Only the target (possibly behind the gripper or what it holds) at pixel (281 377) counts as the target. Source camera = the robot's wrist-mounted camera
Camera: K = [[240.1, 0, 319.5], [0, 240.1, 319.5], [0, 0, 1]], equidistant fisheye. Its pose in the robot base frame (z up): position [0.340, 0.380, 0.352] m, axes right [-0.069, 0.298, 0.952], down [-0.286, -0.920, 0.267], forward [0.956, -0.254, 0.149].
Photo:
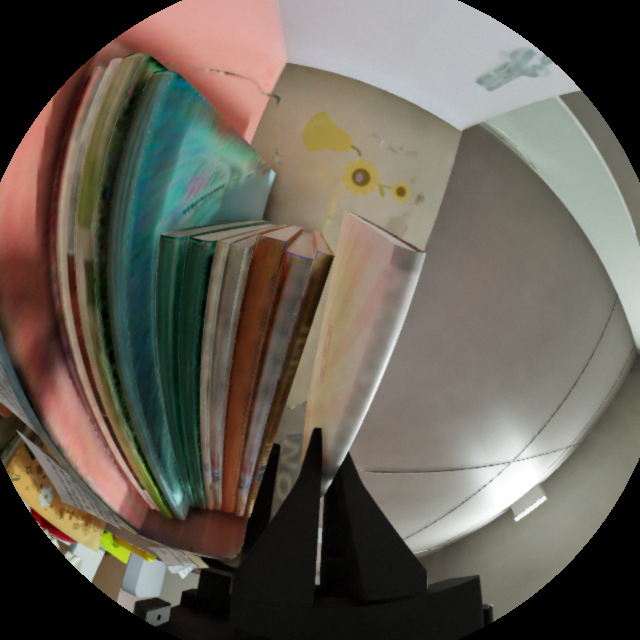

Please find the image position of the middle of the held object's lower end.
(318, 382)
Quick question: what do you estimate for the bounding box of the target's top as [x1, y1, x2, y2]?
[249, 231, 338, 518]
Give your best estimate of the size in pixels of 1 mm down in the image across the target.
1.3
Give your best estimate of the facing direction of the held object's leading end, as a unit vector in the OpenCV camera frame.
[-0.99, -0.16, -0.05]
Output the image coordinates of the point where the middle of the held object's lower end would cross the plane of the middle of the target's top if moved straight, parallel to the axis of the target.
(284, 374)
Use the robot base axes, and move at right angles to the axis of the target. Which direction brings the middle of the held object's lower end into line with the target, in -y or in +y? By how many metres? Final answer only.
-y, 0.0163 m
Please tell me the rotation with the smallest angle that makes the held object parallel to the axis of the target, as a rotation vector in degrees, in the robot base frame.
[8, 4, 0]
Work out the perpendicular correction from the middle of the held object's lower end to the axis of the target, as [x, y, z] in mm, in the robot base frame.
[22.2, -16.3, 0.0]
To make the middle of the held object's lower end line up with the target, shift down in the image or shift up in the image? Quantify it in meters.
down, 0.0030 m
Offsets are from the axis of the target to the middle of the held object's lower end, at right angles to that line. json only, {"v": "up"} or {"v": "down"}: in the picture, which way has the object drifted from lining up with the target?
{"v": "up"}
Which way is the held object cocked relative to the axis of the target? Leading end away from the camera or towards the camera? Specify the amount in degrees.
away, 7 degrees
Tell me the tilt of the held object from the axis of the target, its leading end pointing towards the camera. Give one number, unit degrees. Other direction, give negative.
-7
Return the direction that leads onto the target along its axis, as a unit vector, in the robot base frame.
[0.00, 0.00, -1.00]
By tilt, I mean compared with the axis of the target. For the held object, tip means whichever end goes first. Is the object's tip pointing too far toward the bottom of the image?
Yes
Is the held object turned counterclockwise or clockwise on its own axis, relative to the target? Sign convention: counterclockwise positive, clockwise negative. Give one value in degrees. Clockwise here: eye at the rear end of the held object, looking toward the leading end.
5
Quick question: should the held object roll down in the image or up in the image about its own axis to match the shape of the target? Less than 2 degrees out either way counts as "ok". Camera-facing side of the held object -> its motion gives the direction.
up
